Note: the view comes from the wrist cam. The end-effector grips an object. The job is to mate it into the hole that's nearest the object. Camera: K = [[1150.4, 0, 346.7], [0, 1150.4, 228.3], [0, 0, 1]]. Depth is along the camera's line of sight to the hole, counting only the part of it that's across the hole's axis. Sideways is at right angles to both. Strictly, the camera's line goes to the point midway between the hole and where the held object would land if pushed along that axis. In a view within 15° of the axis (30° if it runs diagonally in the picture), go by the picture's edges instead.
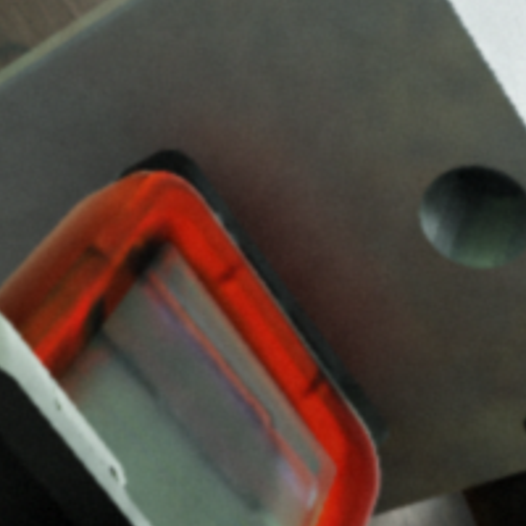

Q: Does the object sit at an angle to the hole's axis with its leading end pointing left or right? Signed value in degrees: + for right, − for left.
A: 0
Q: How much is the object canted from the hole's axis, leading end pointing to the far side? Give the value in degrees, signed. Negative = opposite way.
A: 0
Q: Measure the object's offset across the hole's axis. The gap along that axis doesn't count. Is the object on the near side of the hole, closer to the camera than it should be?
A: Yes
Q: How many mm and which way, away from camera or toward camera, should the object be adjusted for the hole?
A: 10 mm away from the camera.
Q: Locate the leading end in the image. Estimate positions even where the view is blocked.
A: (250, 324)
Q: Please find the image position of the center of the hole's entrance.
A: (253, 315)
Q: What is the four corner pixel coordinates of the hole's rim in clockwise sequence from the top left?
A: (99, 184), (178, 140), (398, 439), (318, 466)
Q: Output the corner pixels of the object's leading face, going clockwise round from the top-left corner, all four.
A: (116, 207), (189, 170), (377, 435), (304, 458)
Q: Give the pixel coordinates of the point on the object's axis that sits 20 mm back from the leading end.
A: (215, 386)
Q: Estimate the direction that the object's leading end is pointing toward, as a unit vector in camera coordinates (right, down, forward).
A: [0.26, -0.51, 0.82]
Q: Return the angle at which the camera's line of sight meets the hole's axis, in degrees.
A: 41
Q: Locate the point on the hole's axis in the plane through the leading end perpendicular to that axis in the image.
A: (231, 355)
